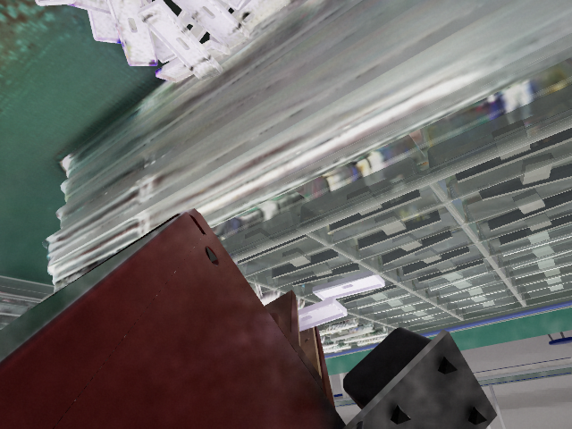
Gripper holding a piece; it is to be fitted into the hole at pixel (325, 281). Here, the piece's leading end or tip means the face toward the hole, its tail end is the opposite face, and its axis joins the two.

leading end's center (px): [305, 315]
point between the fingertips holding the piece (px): [284, 323]
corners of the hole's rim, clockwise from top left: [276, 288], [354, 262], [375, 273], [301, 296]
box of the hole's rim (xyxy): [276, 262, 375, 296]
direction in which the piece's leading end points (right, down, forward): [0.03, -0.71, 0.71]
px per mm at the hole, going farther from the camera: 0.7
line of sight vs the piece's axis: 60°
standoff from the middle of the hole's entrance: 1.44 cm
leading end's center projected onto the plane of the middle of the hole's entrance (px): [301, 284]
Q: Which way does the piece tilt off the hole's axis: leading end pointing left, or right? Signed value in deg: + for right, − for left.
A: +6
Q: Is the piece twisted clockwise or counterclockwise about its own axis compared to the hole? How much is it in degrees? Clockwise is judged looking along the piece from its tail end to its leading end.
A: counterclockwise, 1°
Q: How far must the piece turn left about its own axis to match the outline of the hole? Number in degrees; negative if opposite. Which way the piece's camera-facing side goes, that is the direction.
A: -1
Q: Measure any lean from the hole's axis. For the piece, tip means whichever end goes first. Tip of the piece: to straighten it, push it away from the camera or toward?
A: Toward
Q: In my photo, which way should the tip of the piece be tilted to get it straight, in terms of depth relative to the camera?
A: Toward the camera
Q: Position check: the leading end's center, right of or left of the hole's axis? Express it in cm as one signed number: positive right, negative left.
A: -1.12
